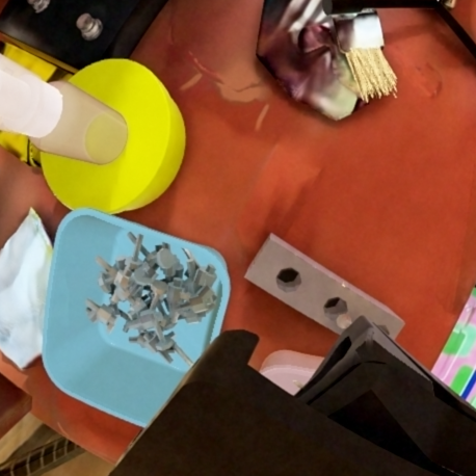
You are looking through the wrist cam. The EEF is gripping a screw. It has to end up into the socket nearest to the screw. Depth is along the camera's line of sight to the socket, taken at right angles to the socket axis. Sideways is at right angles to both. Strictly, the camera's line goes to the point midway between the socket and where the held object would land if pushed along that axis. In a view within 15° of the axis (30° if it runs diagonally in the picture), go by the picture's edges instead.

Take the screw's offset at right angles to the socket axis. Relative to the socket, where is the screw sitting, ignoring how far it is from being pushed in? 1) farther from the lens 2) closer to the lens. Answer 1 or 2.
1

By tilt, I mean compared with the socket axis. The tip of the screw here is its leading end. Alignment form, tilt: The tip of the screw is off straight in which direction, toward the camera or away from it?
The tip is off straight by 6° away from the camera.

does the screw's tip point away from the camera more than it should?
yes

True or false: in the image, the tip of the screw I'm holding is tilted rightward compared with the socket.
False

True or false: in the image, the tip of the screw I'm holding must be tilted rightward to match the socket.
True
